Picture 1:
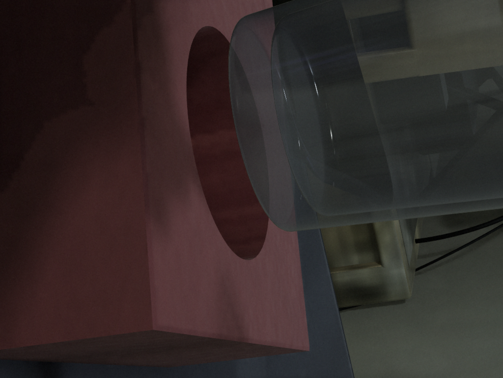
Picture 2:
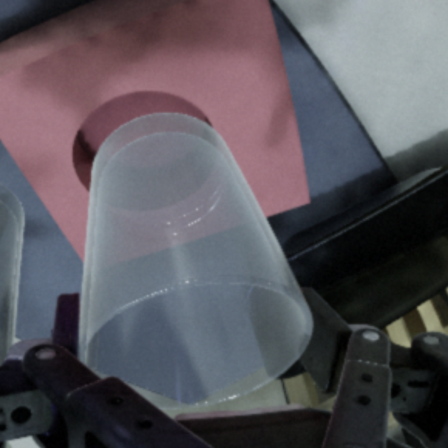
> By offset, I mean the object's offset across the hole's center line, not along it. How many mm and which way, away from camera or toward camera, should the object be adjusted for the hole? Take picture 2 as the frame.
4.1 mm toward the camera.
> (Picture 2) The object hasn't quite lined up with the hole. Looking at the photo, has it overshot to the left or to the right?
It has overshot to the right.
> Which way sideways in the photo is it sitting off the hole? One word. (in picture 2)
right
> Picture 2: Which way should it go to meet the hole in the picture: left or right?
Left
